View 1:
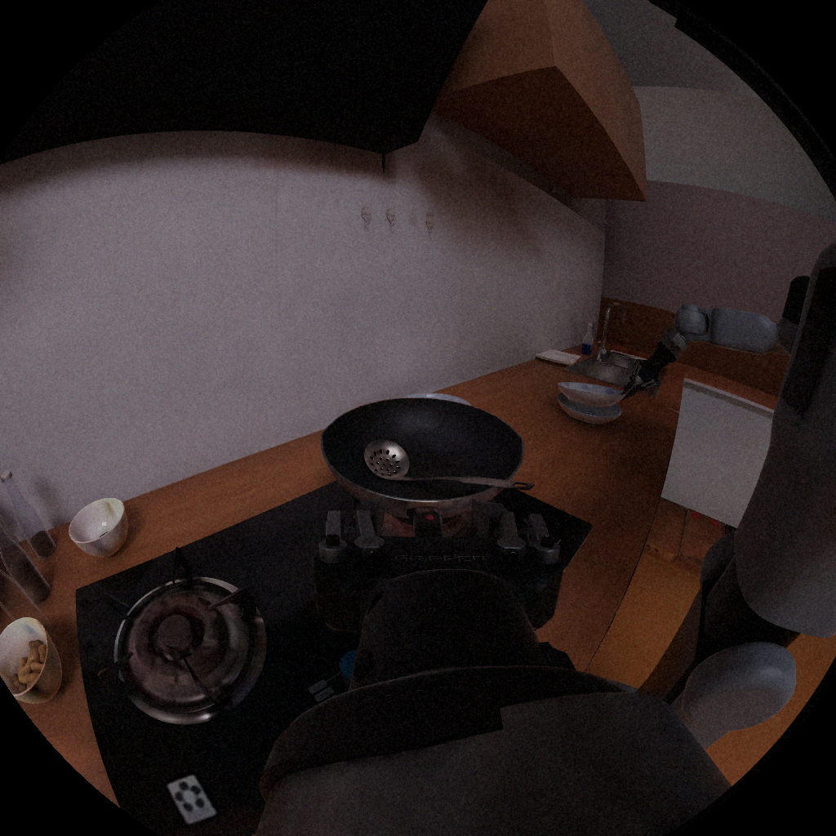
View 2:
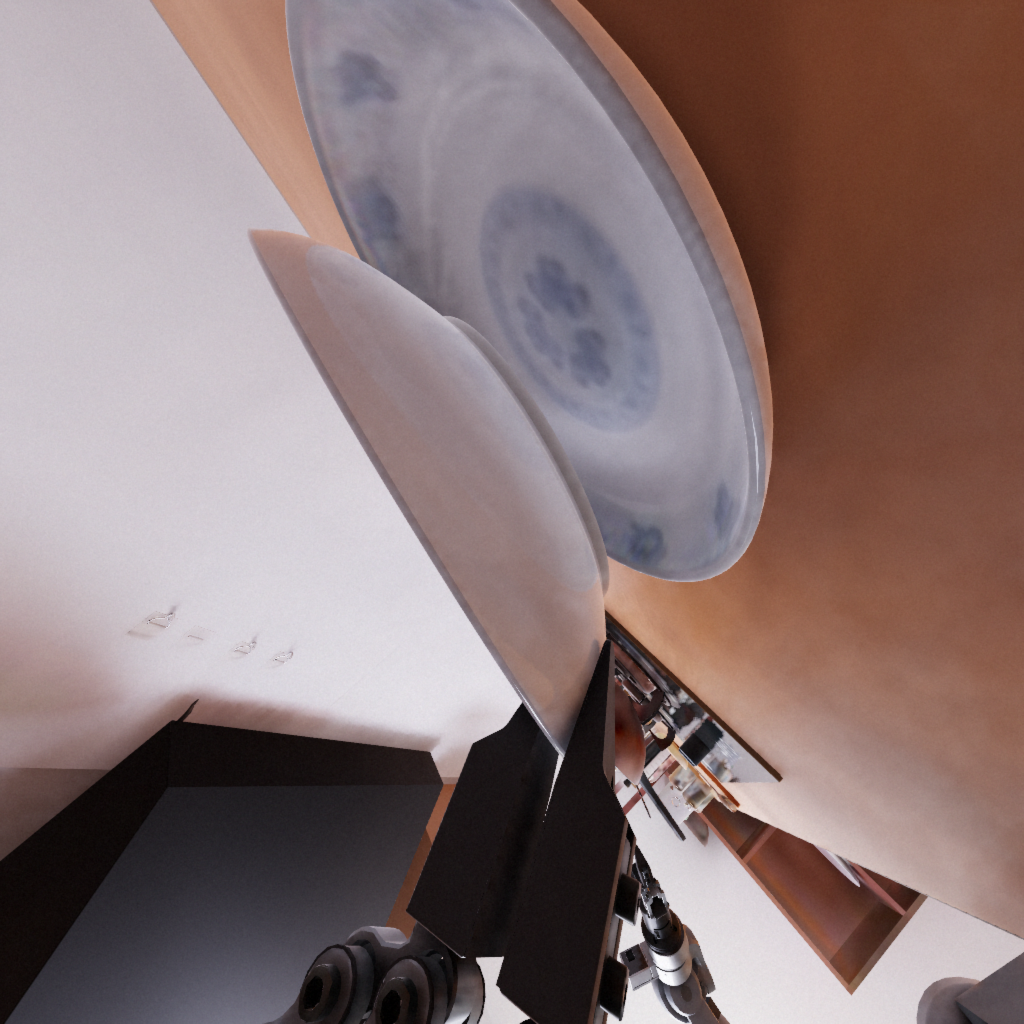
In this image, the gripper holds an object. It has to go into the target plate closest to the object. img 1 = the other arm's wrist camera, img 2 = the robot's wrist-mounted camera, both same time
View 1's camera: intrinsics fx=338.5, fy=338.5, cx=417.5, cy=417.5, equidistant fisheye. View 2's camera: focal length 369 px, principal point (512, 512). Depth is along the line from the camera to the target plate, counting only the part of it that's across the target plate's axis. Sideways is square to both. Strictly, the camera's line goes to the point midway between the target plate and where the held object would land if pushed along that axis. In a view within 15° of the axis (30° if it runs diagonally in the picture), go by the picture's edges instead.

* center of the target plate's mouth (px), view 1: (589, 402)
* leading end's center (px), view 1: (590, 402)
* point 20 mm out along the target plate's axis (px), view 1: (591, 396)
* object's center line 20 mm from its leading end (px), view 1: (591, 395)
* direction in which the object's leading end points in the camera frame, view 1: [-0.03, 0.97, 0.25]
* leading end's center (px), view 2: (514, 470)
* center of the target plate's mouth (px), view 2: (498, 385)
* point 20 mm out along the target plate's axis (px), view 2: (458, 417)
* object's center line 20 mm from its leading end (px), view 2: (474, 493)
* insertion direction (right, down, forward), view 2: [0.75, -0.65, 0.14]
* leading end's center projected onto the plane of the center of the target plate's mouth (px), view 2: (536, 451)
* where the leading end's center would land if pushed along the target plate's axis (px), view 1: (589, 406)
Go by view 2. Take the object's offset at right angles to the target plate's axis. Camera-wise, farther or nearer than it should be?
Farther
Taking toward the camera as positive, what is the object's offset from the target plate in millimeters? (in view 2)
-14.3 mm
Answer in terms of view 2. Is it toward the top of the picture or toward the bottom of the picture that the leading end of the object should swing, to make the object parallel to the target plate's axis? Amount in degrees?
10° up
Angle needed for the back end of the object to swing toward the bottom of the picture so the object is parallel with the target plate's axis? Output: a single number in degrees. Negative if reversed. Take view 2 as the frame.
10
